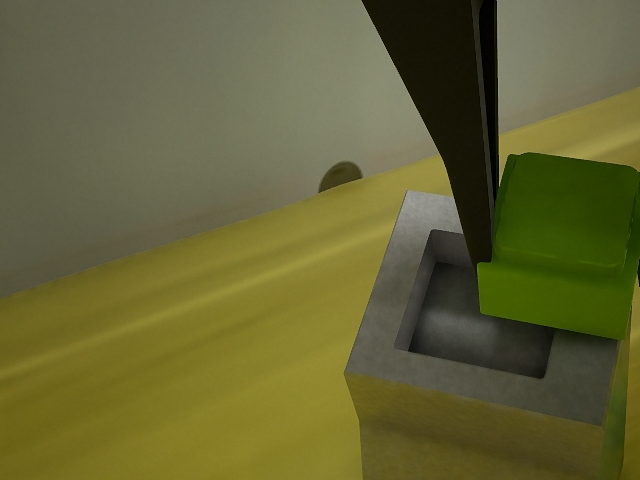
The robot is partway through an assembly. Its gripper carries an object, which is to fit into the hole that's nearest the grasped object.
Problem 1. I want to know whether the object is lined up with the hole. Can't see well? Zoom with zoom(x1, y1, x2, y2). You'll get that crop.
zoom(270, 80, 640, 450)
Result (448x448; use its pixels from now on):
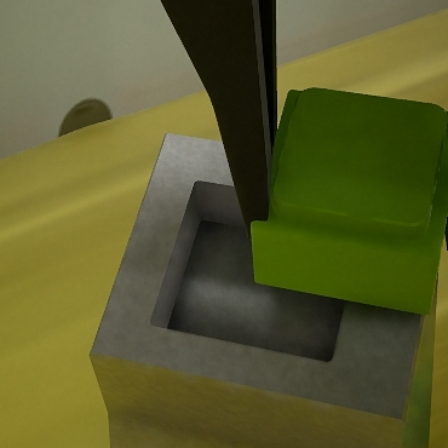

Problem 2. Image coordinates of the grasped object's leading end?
[355, 228]

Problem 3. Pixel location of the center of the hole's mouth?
[259, 265]

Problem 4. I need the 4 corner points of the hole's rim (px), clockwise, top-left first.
[195, 179], [366, 208], [331, 363], [148, 325]

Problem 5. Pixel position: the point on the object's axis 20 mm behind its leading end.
[359, 165]

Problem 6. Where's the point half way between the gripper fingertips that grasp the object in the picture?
[356, 233]

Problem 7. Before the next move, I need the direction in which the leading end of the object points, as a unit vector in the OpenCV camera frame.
[0.17, 0.57, 0.80]

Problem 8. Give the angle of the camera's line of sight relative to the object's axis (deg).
33 degrees

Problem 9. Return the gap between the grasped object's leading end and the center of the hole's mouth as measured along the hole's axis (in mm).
0.8 mm

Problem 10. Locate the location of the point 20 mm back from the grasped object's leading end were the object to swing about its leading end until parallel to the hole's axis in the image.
[358, 165]

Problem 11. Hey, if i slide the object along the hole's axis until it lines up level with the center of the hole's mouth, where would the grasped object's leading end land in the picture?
[355, 230]

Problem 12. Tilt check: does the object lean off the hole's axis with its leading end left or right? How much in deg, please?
0 degrees

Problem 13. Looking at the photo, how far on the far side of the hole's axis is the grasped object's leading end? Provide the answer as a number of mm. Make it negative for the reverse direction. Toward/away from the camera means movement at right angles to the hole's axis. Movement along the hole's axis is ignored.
7.9

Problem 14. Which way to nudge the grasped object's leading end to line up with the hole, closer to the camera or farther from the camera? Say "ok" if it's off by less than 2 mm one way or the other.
Closer

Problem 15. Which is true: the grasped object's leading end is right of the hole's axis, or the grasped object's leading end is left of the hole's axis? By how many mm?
Right, 17.9 mm
